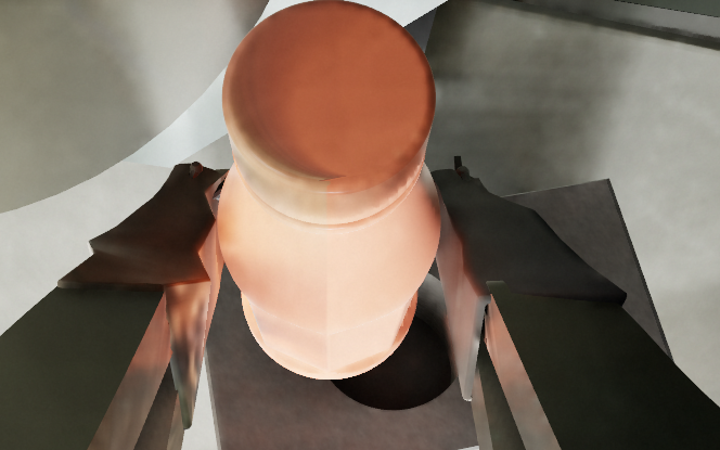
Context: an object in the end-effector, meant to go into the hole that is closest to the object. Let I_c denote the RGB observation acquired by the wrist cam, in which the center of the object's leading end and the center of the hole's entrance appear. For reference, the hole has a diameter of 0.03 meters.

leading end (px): (330, 295)
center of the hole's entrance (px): (391, 334)
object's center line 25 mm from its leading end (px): (329, 253)
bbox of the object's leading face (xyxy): [244, 215, 414, 380]
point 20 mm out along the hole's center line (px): (399, 297)
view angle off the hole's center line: 19°
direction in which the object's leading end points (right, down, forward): [-0.04, 0.28, 0.96]
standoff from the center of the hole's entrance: 22.9 mm
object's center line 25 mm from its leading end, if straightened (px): (331, 233)
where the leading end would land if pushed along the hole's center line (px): (328, 338)
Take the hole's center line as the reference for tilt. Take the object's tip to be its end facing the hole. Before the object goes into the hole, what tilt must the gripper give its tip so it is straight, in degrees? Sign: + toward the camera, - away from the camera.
+7°
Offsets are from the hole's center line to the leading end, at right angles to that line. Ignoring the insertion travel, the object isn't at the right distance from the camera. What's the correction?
Move it farther from the camera.
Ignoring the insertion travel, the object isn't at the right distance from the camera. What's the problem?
It's too close to the camera.
